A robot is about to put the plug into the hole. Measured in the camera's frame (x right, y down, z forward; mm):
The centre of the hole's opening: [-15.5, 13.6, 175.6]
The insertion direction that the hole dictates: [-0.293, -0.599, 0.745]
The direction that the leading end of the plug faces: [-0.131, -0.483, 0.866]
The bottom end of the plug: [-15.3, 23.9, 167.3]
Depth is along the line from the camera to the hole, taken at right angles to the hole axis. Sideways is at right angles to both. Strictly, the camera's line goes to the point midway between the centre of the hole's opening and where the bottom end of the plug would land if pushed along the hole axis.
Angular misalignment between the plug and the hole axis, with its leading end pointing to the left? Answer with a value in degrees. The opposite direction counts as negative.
-7
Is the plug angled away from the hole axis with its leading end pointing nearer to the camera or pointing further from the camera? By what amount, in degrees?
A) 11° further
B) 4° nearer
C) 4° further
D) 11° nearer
A
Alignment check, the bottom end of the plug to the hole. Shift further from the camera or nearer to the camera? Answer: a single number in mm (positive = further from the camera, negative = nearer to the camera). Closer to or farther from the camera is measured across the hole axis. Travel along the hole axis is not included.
-2.1
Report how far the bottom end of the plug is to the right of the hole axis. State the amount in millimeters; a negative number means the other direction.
-4.0
